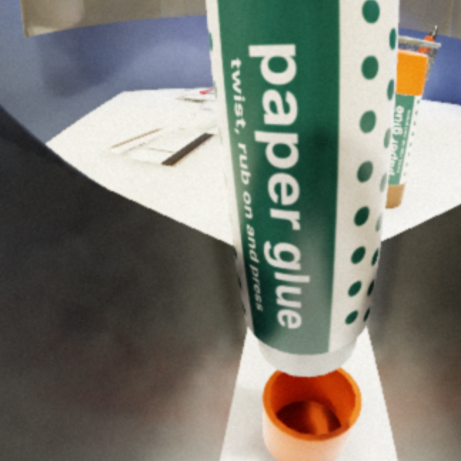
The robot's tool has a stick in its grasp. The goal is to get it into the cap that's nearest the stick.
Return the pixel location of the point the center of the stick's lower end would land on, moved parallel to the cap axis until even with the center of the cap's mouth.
(299,393)

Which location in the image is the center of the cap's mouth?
(312,396)

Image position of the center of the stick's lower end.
(307,336)

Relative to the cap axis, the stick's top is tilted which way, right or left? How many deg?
5° left

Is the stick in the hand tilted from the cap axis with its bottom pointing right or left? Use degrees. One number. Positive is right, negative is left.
5

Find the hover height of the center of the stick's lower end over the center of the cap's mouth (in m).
0.0259

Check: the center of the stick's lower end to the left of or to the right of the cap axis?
left

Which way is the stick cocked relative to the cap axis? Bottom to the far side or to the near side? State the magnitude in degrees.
1° to the far side

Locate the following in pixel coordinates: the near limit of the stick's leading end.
(299,376)

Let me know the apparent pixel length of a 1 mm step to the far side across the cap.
2.9
